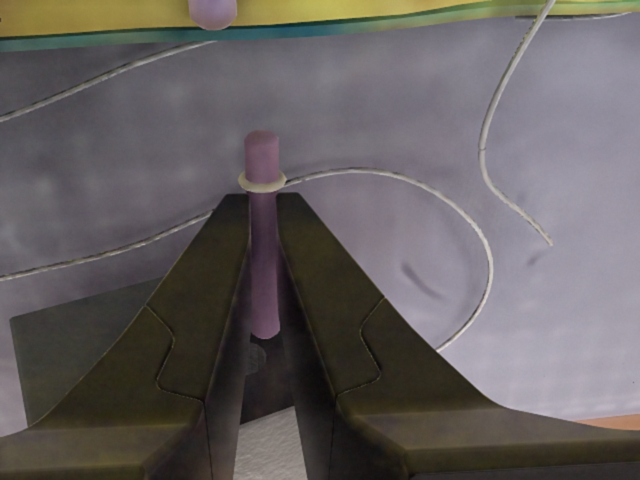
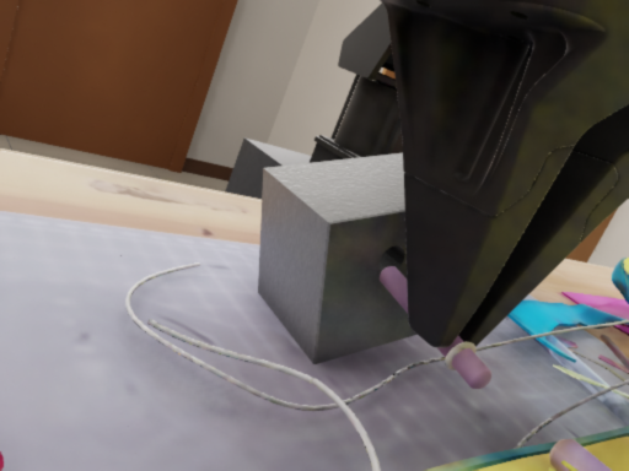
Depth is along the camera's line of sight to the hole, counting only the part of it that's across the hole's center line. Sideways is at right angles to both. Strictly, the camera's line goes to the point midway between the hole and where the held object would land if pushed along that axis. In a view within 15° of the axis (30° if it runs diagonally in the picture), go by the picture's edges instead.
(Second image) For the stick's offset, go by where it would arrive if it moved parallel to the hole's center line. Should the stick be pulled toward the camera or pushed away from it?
pushed
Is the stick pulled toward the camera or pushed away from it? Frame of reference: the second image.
pulled
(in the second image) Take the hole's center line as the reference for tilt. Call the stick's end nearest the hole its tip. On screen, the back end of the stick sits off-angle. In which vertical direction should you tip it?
Up
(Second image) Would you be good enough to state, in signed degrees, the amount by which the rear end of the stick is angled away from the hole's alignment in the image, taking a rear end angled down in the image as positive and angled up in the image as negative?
+7°
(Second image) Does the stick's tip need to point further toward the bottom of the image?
Yes
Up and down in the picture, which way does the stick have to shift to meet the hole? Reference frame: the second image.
Up
